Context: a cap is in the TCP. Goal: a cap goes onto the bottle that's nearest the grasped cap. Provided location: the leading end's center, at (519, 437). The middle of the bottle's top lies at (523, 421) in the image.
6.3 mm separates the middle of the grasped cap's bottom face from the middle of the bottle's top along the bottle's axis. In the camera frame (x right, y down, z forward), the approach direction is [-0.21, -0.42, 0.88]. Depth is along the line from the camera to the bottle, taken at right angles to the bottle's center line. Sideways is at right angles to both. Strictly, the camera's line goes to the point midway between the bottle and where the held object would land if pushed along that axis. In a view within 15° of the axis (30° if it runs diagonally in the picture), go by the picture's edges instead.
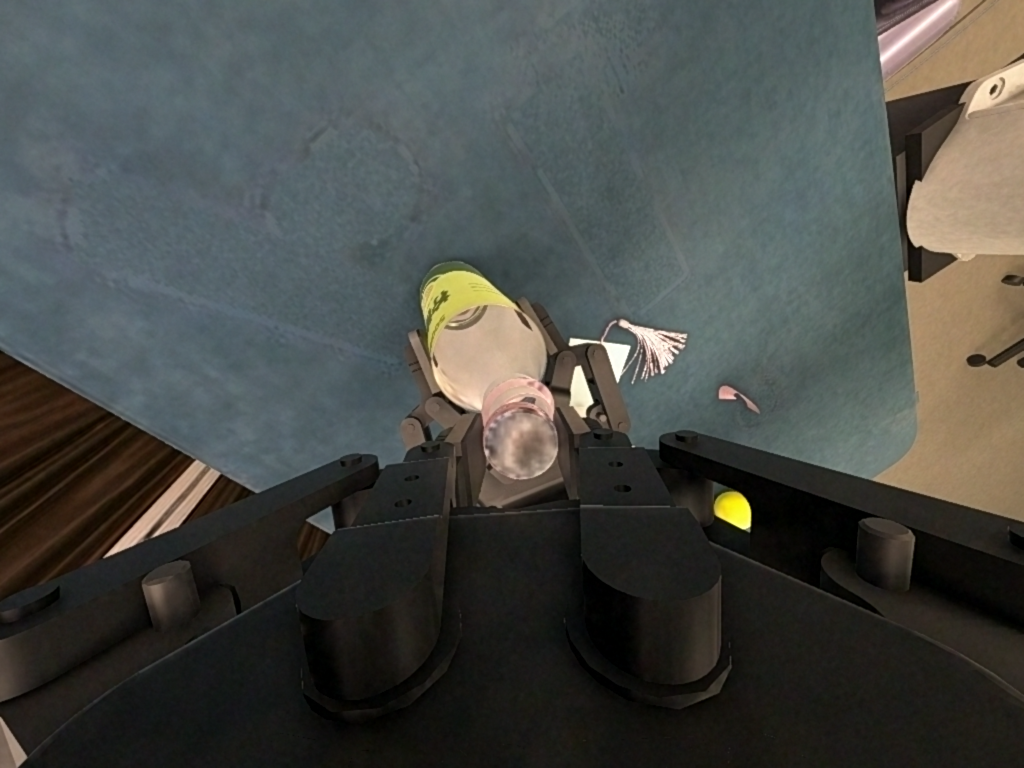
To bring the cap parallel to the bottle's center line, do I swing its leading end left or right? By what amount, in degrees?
left, 7°
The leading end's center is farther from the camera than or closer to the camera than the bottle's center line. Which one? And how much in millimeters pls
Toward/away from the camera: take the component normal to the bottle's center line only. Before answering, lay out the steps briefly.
Leading end at (519, 437), bottle at (523, 421)
Gap along the axis ≈ 6.3 mm
Pushed straight on, it lands at (516, 428)
Its miss has a component of 3.9 px farther from the camera
Scale that way ≈ 2.07 px/mm
Offset = 3.9 / 2.07 = 1.9 mm
Answer: farther, 1.9 mm
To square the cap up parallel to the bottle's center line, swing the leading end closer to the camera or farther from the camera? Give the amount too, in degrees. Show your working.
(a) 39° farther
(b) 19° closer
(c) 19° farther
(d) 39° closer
Leading end at (519, 437)
10 mm back along its center line: (519, 446)
If it were straight, that would be at (525, 452)
The difference has a component of 7.3 px closer to the camera
At about 2.21 px/mm, that's 7.3 / 2.21 = 3.3 mm
Its rear end leans asin(3.3 / 10) = 19° that way, so its leading end points farther from the camera
Answer: b
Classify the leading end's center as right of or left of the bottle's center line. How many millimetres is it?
left, 3.9 mm
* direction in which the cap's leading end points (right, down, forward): [0.02, -0.17, 0.98]
